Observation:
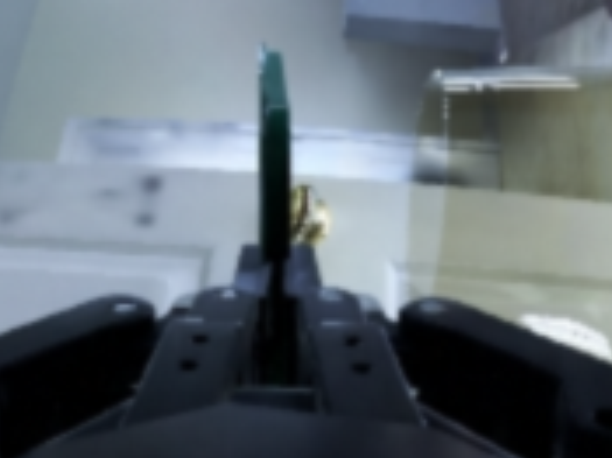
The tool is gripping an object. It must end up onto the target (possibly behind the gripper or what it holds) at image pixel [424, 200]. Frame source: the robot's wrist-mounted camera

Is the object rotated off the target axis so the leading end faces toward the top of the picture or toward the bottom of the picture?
up
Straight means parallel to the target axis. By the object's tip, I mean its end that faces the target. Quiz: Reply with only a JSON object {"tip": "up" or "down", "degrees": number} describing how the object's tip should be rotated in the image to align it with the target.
{"tip": "down", "degrees": 3.8}
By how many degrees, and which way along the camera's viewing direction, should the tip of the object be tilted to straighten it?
4.2° toward the camera
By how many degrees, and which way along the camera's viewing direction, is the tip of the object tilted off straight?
4.2° away from the camera
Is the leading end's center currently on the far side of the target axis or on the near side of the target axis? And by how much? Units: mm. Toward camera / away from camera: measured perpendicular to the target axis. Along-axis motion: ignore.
Can't tell exactly from this view: somewhere between 8.0 mm to the near side and 20.0 mm to the far side. A closer look or another angle would help.
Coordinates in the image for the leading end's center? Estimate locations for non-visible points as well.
(283, 225)
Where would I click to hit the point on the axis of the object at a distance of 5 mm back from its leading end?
(265, 225)
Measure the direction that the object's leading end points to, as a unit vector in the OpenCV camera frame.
[1.00, -0.01, 0.01]
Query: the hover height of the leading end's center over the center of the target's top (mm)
37.2 mm
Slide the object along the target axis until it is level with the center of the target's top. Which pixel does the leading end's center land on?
(418, 235)
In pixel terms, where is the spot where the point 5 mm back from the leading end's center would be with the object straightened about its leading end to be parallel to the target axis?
(265, 224)
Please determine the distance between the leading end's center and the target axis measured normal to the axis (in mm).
11.5 mm
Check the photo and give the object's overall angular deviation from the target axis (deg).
5.7°
